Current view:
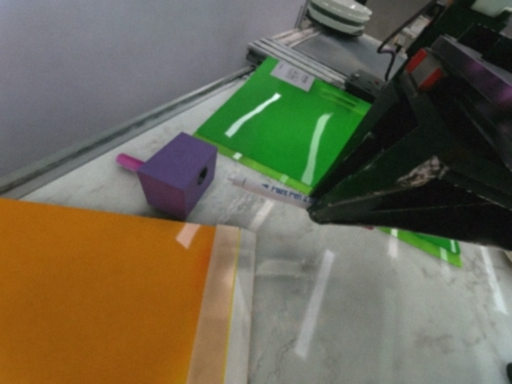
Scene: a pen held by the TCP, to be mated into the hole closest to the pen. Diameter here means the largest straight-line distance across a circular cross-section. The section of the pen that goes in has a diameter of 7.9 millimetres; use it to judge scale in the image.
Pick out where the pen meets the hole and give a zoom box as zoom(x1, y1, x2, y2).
zoom(170, 110, 270, 210)
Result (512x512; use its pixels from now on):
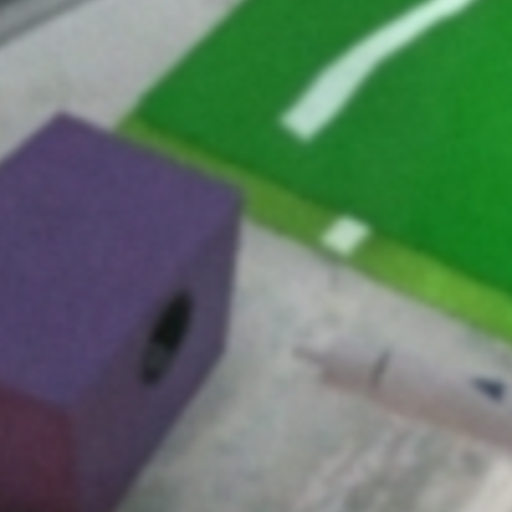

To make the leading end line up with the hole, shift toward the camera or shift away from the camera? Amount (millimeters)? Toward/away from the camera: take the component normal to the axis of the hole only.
Hard to tell from this view: somewhere between 2.0 mm away and 13.0 mm away. A closer look or another angle would help.

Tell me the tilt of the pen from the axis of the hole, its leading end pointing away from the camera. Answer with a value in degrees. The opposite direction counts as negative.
4

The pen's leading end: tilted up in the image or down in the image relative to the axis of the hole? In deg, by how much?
down, 6°
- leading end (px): [292, 347]
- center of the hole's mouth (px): [167, 338]
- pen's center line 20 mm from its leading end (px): [425, 389]
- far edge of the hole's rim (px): [180, 342]
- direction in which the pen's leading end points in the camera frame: [-0.95, -0.30, 0.06]
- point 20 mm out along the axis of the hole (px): [290, 390]
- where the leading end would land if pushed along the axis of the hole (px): [170, 296]
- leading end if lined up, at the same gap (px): [283, 387]
